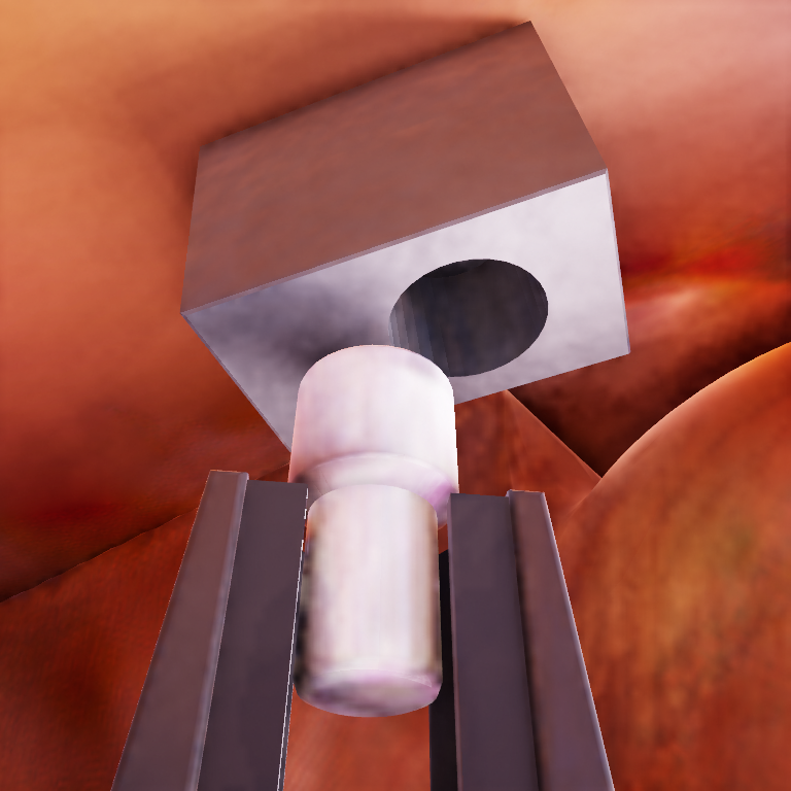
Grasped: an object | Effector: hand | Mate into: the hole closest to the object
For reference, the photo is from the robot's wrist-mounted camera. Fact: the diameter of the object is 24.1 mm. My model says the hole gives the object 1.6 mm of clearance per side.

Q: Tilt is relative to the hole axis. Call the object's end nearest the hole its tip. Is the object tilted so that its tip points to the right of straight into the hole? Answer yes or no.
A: yes

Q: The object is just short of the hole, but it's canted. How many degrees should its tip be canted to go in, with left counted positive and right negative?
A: +6°

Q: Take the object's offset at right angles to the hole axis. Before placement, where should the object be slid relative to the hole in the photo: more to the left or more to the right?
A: It should be slid more to the right.
